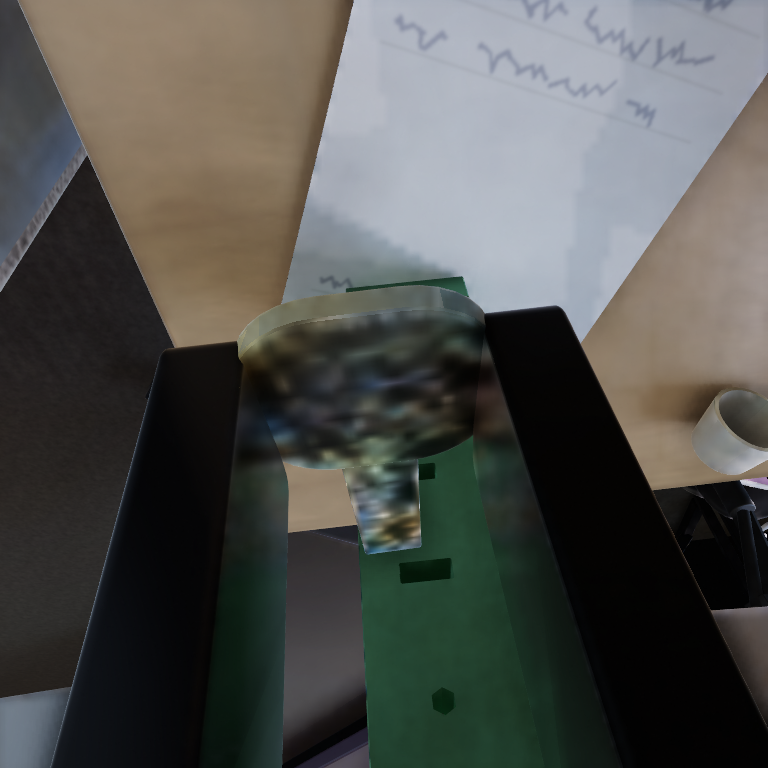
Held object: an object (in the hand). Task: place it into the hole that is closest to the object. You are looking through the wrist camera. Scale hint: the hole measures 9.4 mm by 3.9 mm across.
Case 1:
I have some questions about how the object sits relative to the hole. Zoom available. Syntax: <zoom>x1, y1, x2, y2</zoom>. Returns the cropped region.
<zoom>220, 350, 610, 740</zoom>
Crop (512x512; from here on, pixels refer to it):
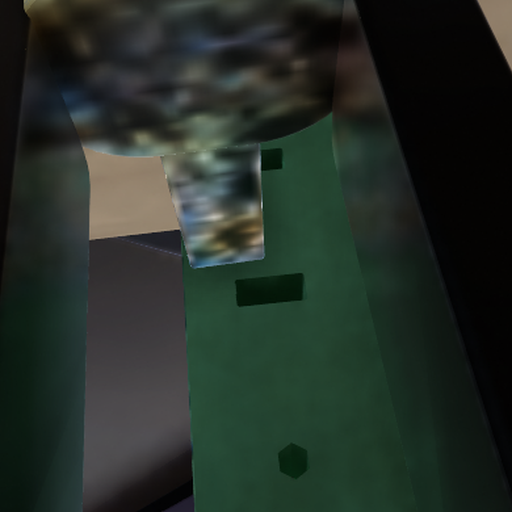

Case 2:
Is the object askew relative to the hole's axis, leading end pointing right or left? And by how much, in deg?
0.3 degrees left

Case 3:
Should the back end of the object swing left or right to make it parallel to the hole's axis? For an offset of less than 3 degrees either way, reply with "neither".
neither

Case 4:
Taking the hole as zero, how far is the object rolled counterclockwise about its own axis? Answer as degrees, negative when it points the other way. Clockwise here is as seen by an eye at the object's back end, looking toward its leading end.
1.6

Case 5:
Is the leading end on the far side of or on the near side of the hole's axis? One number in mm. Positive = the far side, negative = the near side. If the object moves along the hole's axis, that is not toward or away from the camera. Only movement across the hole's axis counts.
-3.8

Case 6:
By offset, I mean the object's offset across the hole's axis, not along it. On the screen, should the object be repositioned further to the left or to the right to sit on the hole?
It should be repositioned further to the right.

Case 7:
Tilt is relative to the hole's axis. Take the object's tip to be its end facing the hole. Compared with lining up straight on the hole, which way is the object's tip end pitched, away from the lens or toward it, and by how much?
Away from the lens, 10.7°

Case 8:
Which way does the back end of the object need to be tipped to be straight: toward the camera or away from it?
The back end needs to be tipped away from the camera.

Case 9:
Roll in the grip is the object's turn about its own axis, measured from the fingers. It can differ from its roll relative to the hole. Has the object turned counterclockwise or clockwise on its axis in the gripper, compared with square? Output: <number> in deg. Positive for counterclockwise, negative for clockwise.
0.9

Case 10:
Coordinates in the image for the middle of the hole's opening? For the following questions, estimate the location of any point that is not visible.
(270, 289)

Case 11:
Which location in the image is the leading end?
(226, 251)

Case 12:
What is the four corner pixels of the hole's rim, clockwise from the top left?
(234, 279), (303, 272), (307, 299), (237, 307)

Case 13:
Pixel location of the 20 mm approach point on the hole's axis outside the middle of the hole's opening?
(266, 205)

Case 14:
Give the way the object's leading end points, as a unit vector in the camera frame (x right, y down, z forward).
[0.06, 0.56, 0.83]

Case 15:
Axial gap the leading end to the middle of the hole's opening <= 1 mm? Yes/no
No

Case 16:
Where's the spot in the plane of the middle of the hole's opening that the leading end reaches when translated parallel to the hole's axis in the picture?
(234, 319)

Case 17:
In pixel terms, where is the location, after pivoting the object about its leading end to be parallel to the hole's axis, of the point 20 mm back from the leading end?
(212, 144)
